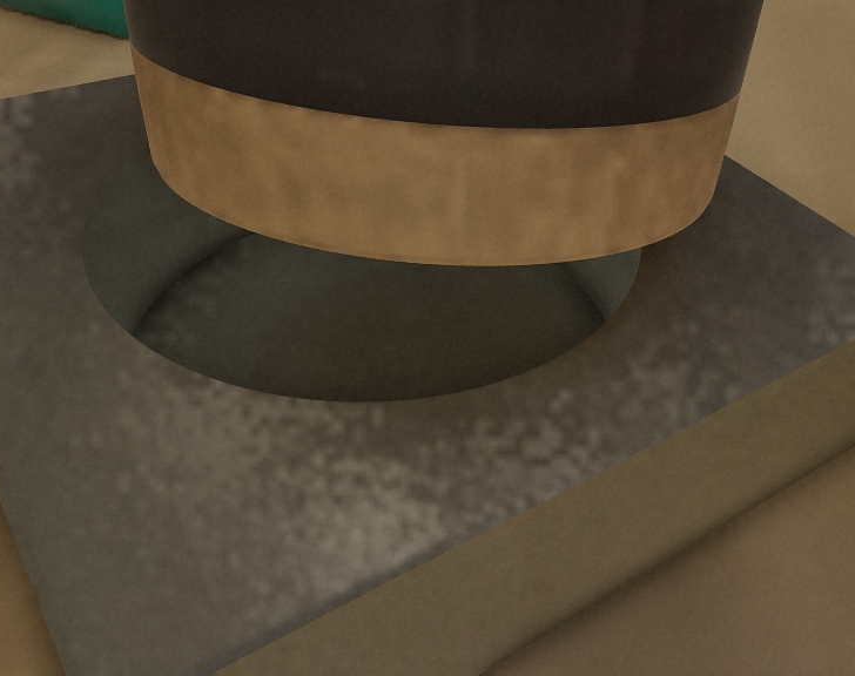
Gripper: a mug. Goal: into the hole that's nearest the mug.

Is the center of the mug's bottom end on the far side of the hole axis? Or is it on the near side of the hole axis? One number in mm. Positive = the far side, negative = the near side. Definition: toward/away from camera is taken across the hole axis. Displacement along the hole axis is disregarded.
-3.9

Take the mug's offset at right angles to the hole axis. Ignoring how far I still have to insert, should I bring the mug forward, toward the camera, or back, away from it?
I should bring it back.

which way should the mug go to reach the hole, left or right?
left

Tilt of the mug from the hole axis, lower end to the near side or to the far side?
near side
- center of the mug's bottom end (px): (442, 156)
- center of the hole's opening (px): (373, 212)
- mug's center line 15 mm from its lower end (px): (446, 44)
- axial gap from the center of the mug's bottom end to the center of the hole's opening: 11.6 mm
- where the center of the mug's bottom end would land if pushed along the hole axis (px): (441, 227)
